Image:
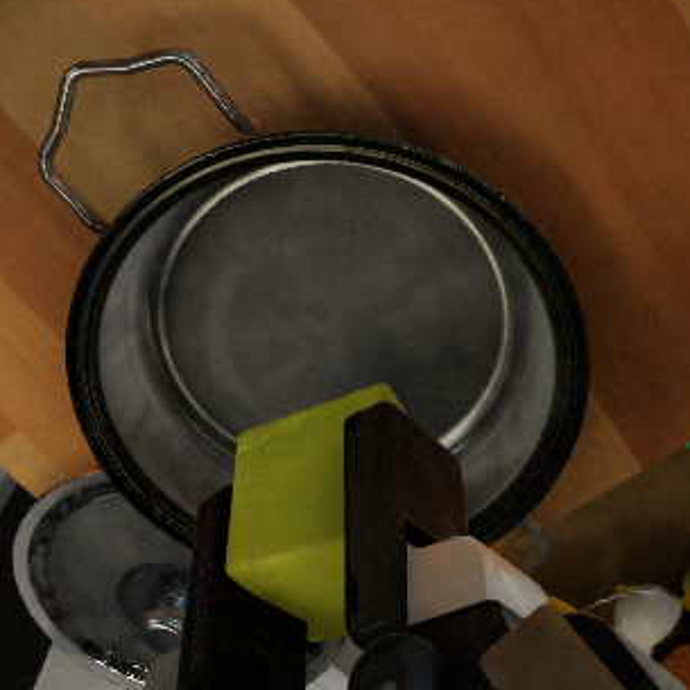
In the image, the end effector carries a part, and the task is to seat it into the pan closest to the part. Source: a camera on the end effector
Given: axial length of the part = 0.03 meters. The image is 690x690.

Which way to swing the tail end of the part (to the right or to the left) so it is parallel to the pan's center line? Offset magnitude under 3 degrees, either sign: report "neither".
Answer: left
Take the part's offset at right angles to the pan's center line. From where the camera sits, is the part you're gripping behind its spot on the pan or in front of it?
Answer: Behind
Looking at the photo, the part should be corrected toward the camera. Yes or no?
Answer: Yes
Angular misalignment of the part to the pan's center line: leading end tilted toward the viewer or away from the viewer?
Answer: toward
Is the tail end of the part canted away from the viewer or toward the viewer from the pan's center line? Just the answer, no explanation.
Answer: away
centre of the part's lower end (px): (345, 452)
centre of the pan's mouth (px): (322, 400)
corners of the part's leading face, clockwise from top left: (235, 430), (386, 376), (448, 472), (313, 513)
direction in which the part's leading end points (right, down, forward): [0.04, -0.71, 0.70]
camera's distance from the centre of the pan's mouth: 14.4 cm
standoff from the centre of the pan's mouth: 8 mm
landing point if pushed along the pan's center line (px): (347, 429)
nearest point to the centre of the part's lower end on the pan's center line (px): (319, 422)
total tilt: 15 degrees
